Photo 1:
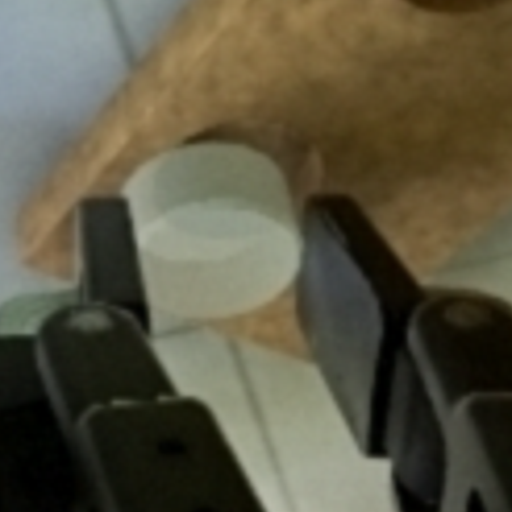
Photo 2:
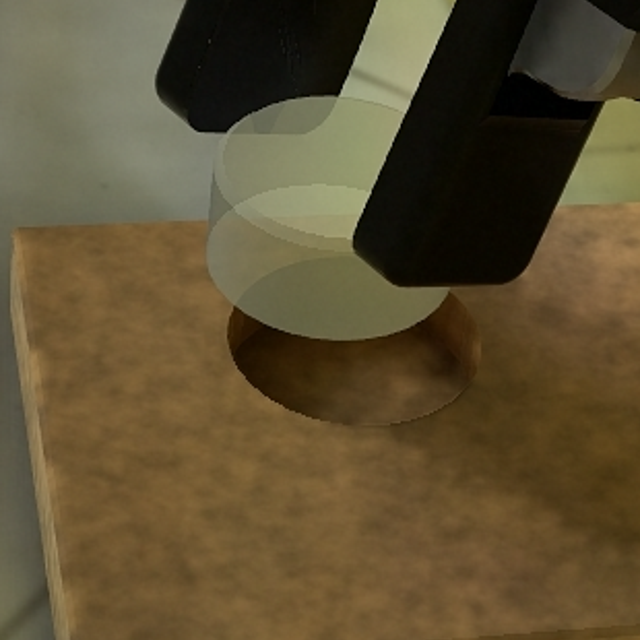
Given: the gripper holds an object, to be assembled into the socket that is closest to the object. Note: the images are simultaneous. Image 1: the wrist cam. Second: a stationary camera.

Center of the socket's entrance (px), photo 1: (237, 183)
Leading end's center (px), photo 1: (202, 205)
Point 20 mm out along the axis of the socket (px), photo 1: (260, 278)
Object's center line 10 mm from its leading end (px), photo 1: (212, 252)
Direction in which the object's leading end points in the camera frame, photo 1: [-0.03, -0.66, 0.75]
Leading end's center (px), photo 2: (330, 260)
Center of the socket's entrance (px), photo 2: (355, 338)
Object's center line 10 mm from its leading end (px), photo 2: (338, 187)
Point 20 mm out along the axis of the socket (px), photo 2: (371, 196)
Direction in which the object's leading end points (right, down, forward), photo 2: [-0.15, 0.77, 0.62]
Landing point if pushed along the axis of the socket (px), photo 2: (326, 300)
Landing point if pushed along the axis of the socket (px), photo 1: (197, 178)

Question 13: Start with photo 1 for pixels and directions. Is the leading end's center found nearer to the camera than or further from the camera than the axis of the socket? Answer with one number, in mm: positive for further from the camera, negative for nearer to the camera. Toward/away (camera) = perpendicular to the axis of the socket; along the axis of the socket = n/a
-3

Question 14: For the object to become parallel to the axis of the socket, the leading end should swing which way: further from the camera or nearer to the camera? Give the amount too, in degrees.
Nearer, 1 deg

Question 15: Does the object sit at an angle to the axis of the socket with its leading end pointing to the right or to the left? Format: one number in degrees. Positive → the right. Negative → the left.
0

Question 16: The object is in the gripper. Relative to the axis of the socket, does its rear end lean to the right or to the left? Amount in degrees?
0 deg

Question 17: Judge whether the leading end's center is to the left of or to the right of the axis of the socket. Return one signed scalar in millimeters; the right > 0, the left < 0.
-6
